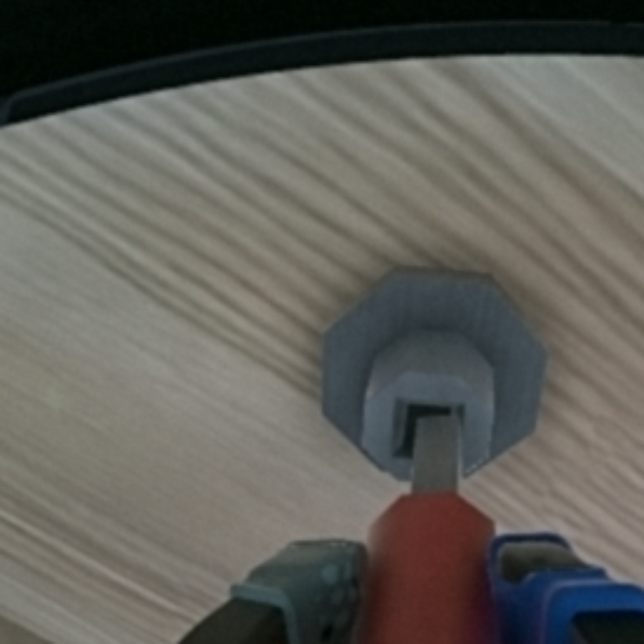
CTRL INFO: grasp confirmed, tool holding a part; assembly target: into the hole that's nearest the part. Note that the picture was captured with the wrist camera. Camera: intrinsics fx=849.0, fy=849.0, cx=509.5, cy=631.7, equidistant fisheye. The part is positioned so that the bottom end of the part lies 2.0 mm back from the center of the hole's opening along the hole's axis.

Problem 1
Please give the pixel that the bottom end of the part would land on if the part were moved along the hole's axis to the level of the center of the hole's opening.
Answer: (440, 424)
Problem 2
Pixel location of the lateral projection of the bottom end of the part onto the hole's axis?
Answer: (426, 436)
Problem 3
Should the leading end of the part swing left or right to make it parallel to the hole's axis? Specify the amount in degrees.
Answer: 0°
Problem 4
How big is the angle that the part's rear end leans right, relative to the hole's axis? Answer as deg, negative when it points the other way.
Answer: 0
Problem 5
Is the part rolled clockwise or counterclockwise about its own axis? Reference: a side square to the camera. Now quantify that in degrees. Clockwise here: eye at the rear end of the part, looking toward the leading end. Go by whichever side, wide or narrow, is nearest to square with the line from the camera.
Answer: 7° counterclockwise
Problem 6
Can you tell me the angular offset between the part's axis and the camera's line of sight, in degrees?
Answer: 30
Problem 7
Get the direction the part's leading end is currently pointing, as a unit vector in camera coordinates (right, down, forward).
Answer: [-0.04, -0.69, 0.73]
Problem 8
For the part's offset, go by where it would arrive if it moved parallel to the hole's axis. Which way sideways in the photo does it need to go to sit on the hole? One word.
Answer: left
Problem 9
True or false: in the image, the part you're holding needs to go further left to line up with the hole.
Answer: True
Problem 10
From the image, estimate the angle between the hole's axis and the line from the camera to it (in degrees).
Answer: 30
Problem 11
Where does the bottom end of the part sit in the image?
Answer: (440, 429)
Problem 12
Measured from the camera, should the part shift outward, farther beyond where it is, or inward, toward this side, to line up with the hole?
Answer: Outward
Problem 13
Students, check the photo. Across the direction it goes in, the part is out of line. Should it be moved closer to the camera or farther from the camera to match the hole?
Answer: Farther
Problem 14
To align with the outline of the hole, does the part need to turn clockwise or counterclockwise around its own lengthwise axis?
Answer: Clockwise
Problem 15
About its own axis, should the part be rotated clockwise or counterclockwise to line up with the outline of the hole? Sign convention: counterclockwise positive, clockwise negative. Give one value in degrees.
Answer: -9
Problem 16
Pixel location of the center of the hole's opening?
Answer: (427, 430)
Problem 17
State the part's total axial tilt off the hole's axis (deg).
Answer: 0
